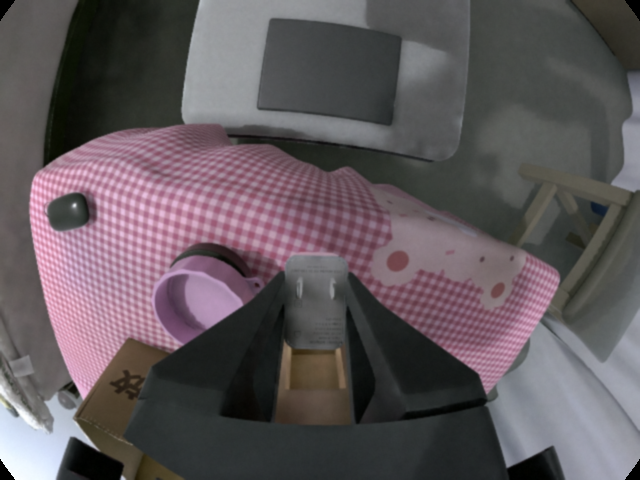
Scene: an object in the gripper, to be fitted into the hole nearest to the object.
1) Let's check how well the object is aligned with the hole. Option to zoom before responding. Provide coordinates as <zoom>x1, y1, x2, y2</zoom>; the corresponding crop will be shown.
<zoom>200, 210, 440, 450</zoom>
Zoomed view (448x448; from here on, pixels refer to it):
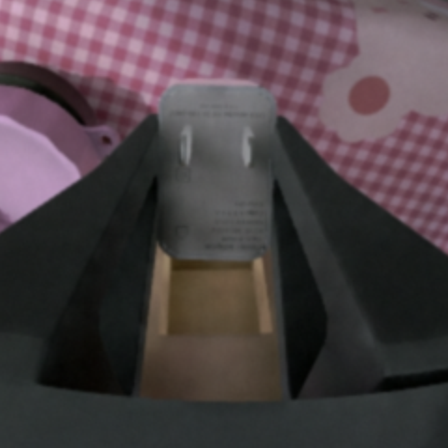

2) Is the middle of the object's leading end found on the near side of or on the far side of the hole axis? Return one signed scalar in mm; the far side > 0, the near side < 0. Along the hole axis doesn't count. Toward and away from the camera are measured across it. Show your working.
Leading end at (214, 230), hole at (213, 271)
Gap along the axis ≈ 16.3 mm
Pushed straight in, it lands at (213, 271)
Its miss has a component of 0.2 px to the far side
Scale that way ≈ 2.42 px/mm
Offset = 0.2 / 2.42 = 0.1 mm
Final answer: 0.1

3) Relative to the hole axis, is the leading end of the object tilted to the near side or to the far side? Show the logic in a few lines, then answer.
If it were straight, the object would be seen about 49° from end-on
It's seen about 71° from end-on
Its rear end leans 71 - 49 = 22° to the far side, so its leading end points to the near side
Final answer: near side

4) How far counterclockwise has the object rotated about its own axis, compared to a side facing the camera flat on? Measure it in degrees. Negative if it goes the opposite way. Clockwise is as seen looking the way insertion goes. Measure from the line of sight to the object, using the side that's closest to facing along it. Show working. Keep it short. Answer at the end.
Across its leading end, its midline runs from (171, 228) to (256, 230)
Square to the camera, that would run from (171, 228) to (256, 230)
So it's rolled about 0°
Final answer: 0
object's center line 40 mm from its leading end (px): (217, 82)
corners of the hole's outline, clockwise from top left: (166, 220), (256, 219), (272, 332), (158, 334)
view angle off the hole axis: 44°
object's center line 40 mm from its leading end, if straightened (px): (214, 97)
